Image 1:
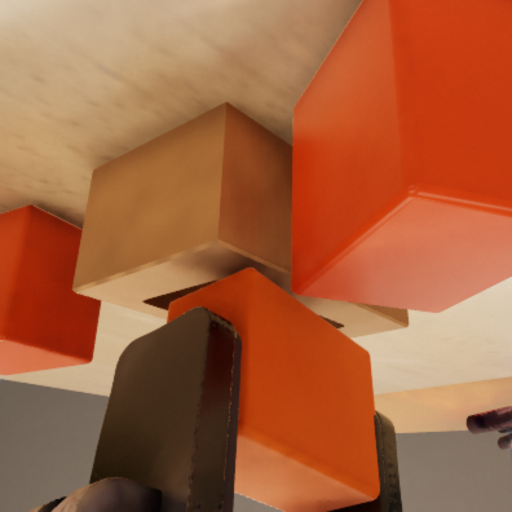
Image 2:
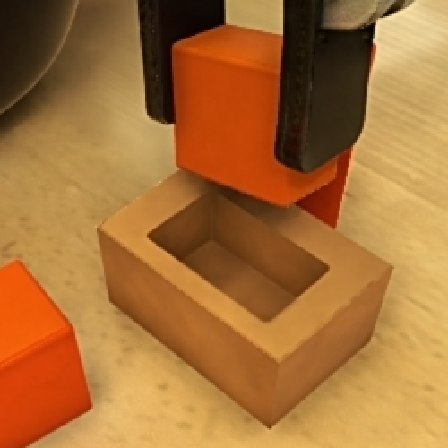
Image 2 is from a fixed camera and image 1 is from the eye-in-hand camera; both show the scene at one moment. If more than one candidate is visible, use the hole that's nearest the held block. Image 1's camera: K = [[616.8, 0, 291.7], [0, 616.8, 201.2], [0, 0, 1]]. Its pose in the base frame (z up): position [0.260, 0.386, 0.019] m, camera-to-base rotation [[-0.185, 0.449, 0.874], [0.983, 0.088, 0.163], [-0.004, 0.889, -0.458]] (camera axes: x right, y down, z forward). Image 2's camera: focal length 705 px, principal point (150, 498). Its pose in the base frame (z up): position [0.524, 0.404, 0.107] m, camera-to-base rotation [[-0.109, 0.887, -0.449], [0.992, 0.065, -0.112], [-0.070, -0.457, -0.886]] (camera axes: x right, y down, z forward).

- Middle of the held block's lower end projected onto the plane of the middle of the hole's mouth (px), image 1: (276, 288)
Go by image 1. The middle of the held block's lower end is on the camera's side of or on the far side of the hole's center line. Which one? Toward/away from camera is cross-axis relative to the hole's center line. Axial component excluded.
Camera's side
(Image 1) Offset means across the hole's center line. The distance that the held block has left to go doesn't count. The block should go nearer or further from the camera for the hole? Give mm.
Further, 17.8 mm.
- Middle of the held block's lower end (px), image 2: (253, 174)
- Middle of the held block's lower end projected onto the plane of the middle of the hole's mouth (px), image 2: (251, 200)
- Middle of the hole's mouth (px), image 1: (250, 314)
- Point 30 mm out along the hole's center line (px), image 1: (244, 464)
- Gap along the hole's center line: 7.6 mm
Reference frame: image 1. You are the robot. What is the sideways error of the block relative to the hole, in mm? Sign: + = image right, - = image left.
+5.3 mm
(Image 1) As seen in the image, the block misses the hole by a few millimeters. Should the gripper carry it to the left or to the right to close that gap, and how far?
To the left, 5.3 mm
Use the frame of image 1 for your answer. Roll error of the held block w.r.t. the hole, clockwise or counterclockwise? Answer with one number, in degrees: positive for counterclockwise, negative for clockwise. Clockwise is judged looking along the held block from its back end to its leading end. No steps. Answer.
-0.3
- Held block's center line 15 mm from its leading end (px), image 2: (254, 109)
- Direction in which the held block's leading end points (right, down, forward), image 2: [0.10, 0.67, 0.74]
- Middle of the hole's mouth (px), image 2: (236, 251)
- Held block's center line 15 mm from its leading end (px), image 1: (273, 404)
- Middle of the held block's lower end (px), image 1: (276, 327)
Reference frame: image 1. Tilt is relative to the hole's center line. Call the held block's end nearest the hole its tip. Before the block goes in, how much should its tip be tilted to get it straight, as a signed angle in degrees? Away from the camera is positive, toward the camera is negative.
-14.9°
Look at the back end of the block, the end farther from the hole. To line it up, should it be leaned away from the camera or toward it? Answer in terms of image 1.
Away
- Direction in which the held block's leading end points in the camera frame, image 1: [0.01, -0.74, 0.67]
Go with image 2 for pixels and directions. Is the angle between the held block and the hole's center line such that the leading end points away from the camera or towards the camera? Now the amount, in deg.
14.6 deg towards
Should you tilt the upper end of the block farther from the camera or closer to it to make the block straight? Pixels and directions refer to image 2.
closer
